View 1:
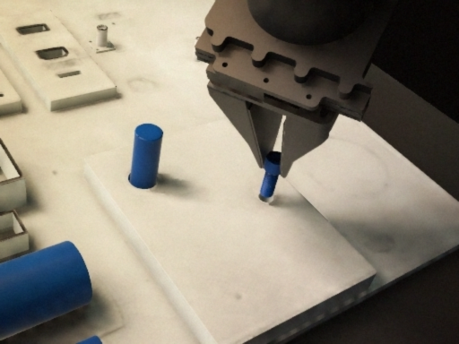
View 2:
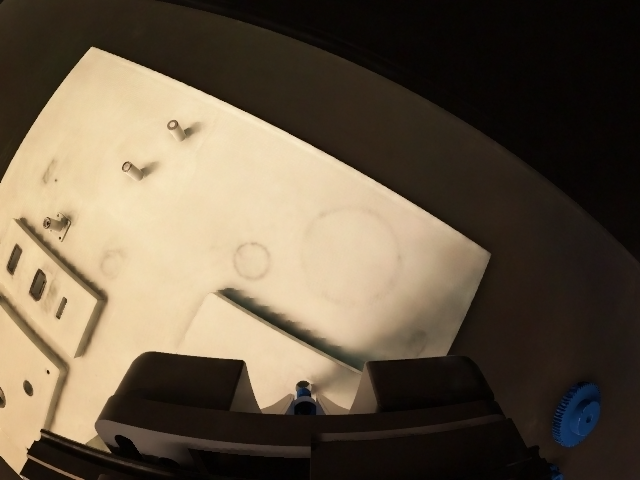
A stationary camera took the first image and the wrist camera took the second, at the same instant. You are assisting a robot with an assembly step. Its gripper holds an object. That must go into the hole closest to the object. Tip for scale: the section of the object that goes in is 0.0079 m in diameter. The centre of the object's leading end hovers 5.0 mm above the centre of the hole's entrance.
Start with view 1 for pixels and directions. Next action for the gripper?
Move the object 2 mm further from the camera. Then slide it straight in.
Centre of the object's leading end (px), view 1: (266, 193)
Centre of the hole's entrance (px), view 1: (266, 197)
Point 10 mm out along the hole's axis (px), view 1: (269, 184)
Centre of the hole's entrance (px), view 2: (303, 387)
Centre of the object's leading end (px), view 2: (303, 393)
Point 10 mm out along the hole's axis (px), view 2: (304, 393)
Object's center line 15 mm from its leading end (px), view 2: (304, 403)
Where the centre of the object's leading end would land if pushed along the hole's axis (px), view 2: (303, 391)
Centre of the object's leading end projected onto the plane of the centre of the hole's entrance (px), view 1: (264, 199)
